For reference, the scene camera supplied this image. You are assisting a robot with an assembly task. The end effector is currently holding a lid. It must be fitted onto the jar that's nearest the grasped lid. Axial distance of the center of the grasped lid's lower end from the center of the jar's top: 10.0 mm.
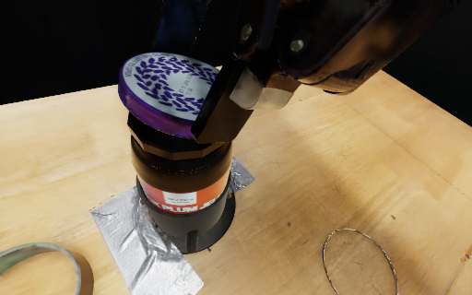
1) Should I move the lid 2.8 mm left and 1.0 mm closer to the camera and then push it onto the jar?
Not yet. Tilt the lid's tail end 13° left and 5° closer to the camera, pivoting on its leading end. Then make that move, and slide it straight on.

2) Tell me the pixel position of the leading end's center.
x=187, y=97

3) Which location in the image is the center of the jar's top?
x=182, y=111

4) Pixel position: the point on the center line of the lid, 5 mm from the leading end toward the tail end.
x=188, y=89

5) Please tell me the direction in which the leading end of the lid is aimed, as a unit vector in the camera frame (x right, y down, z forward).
[-0.35, 0.67, 0.65]

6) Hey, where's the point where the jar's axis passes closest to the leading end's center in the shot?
x=182, y=98

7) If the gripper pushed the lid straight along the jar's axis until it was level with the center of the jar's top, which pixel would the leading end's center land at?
x=187, y=110

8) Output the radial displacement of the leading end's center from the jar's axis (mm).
3.0 mm
